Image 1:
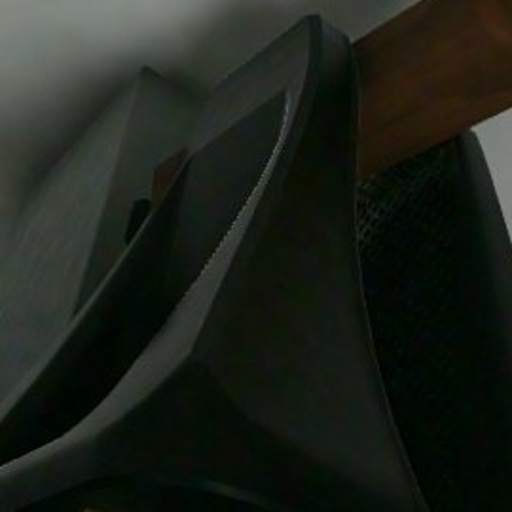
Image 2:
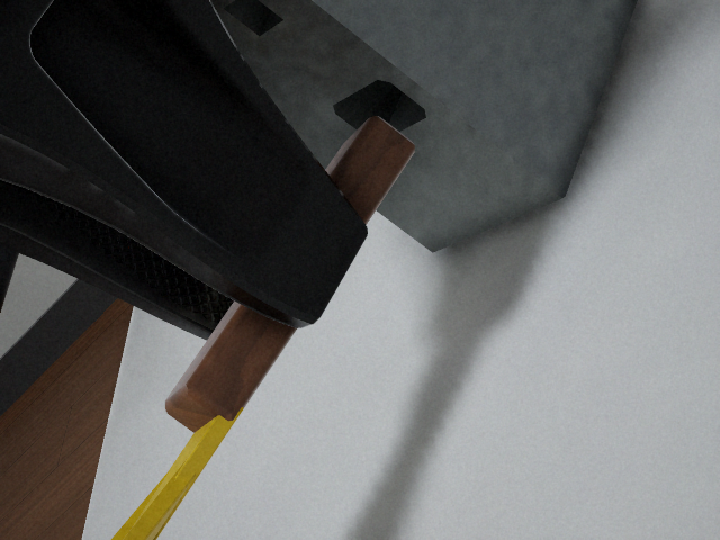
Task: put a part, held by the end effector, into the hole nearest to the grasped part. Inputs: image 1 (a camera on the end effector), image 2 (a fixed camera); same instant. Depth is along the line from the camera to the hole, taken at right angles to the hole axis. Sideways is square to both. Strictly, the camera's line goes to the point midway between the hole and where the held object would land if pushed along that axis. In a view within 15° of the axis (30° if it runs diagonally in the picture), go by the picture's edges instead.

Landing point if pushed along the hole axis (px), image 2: (395, 113)
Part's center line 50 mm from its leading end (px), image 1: (444, 66)
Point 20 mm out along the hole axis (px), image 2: (340, 198)
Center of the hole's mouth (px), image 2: (379, 111)
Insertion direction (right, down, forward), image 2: [0.34, -0.80, 0.49]
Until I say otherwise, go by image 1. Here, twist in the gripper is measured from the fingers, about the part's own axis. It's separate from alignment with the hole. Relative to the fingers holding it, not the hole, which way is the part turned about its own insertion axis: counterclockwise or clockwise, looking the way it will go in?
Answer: Counterclockwise
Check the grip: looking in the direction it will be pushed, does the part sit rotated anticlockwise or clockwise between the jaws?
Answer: It sits rotated anticlockwise between the jaws.
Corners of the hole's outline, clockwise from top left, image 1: (136, 193), (225, 244), (215, 300), (121, 248)
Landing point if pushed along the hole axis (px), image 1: (164, 229)
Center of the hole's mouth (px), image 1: (175, 246)
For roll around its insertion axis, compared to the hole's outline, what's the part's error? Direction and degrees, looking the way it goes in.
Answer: Counterclockwise 12°
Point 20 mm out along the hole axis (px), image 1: (250, 181)
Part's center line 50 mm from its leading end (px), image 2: (233, 360)
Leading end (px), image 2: (382, 141)
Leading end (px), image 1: (187, 209)
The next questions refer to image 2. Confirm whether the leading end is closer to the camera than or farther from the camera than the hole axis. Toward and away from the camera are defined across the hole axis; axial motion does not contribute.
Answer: Closer
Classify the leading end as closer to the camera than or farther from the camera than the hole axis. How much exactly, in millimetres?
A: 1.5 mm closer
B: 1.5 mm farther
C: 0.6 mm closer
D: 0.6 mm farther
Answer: A
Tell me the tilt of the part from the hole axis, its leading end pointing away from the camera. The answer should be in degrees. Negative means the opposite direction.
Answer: -4
